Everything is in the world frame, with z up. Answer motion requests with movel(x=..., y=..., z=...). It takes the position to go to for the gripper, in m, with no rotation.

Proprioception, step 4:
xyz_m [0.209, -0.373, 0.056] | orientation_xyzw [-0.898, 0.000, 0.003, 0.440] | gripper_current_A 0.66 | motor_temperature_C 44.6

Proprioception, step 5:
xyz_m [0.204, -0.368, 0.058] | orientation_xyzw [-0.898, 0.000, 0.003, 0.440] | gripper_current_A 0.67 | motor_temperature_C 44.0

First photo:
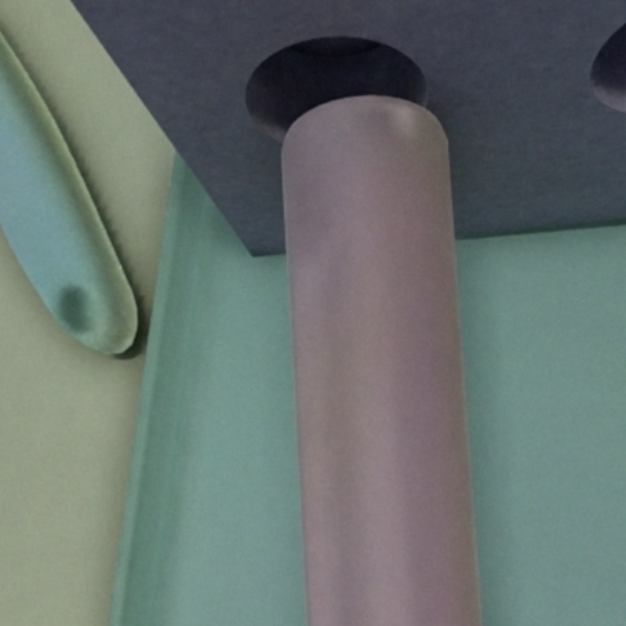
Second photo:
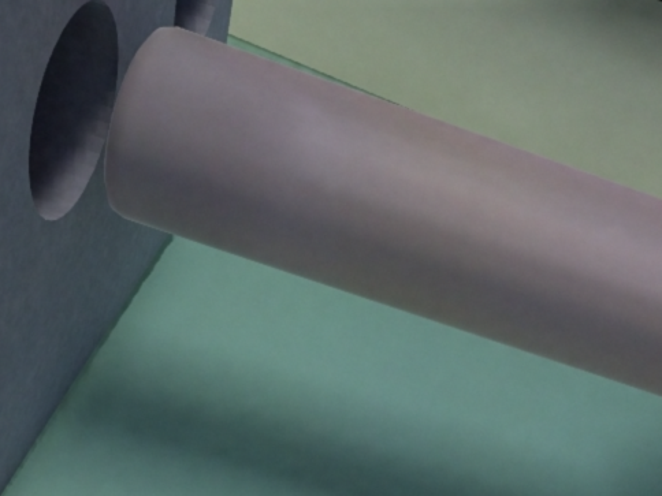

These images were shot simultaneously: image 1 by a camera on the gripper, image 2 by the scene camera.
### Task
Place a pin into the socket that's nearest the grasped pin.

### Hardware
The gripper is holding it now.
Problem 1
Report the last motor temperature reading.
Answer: 44.0 C
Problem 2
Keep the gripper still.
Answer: movel(x=0.204, y=-0.368, z=0.058)
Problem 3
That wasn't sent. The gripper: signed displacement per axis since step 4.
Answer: [-0.005, 0.005, 0.002]
